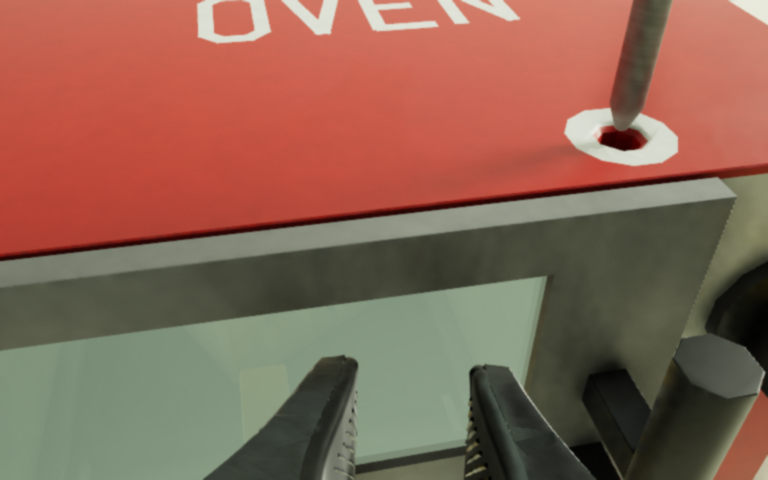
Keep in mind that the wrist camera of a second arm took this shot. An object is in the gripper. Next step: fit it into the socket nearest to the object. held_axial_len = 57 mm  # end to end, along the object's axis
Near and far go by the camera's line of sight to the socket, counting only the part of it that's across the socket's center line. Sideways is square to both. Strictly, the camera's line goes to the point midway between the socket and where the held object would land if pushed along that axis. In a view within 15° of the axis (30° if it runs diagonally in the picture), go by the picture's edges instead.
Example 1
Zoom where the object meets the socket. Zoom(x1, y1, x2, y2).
zoom(480, 0, 740, 260)
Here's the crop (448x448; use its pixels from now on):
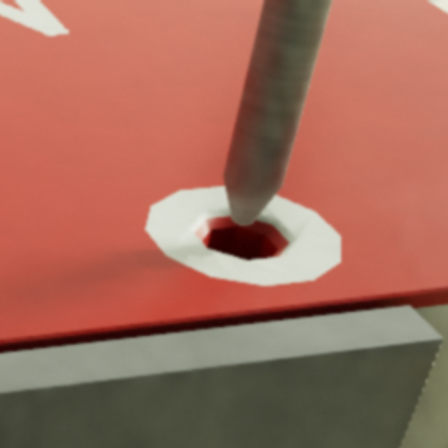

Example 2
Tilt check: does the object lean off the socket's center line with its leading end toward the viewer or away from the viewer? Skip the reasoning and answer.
toward
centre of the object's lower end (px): [242, 222]

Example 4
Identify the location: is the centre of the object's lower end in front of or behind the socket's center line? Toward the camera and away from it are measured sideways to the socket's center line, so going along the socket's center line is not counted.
in front
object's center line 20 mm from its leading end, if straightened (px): [288, 36]
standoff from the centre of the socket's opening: 2.1 mm
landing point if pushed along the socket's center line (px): [237, 239]
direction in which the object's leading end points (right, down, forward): [-0.02, 0.79, 0.61]

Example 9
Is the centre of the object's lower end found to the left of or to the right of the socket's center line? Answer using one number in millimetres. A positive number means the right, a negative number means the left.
-0.3
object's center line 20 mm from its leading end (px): [289, 34]
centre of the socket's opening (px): [242, 233]
